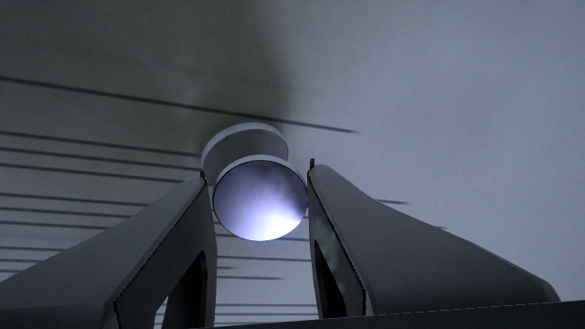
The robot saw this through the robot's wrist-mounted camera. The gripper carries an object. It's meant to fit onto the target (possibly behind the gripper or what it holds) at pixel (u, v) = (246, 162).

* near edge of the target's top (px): (236, 131)
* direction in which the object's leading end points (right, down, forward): [-0.06, -0.47, 0.88]
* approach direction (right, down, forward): [-0.28, -0.69, 0.67]
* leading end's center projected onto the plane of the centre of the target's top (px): (246, 154)
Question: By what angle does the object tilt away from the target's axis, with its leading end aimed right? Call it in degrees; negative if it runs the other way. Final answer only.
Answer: 9
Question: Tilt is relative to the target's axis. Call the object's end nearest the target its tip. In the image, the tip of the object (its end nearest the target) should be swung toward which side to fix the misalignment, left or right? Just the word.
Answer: left
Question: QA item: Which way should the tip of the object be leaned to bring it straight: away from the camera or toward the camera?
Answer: The tip should be leaned 20° toward the camera.
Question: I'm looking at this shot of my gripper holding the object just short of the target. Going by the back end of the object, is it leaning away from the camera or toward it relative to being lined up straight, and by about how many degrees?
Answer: Toward the camera, 20°
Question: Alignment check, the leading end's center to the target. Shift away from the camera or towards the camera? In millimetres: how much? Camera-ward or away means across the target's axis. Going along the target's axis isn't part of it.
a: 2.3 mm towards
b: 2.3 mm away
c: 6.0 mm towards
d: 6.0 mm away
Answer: b
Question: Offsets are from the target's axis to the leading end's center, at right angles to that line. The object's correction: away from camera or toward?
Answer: Away from the camera.
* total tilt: 22 degrees
